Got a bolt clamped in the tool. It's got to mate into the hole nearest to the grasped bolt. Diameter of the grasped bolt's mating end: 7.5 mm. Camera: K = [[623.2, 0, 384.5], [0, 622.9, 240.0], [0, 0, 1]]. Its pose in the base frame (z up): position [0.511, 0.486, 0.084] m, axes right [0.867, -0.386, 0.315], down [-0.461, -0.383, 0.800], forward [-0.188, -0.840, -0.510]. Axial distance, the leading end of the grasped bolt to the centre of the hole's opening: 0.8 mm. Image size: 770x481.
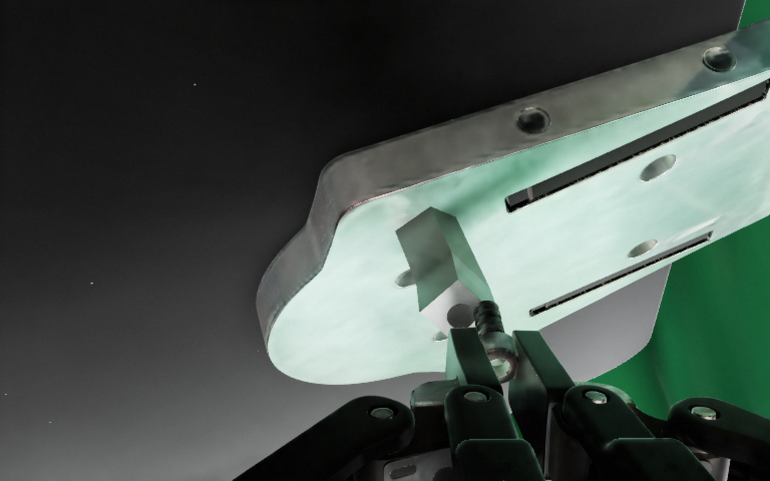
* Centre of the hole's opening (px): [461, 316]
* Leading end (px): [486, 310]
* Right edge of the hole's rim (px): [475, 312]
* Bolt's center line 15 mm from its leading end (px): [493, 345]
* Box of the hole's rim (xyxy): [446, 303, 475, 328]
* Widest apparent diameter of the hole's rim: 29 px
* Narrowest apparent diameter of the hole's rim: 25 px
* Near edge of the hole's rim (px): [457, 304]
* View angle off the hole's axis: 30°
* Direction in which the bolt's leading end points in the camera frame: [0.02, -0.51, 0.86]
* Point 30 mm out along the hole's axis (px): [475, 377]
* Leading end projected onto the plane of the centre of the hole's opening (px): [485, 309]
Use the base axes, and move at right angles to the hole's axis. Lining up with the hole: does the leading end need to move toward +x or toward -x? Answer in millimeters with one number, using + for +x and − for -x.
-7.2
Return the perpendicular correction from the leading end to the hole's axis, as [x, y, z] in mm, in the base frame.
[-7.2, 1.2, -1.0]
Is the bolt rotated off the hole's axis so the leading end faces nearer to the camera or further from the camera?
Nearer
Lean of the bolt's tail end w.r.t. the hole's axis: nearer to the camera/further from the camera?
Further
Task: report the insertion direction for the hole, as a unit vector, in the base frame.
[0.00, -0.63, -0.78]
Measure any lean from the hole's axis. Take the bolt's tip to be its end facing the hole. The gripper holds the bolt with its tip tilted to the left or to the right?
The tip is tilted to the right.
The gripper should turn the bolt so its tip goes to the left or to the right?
So the tip goes to the left.
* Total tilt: 8°
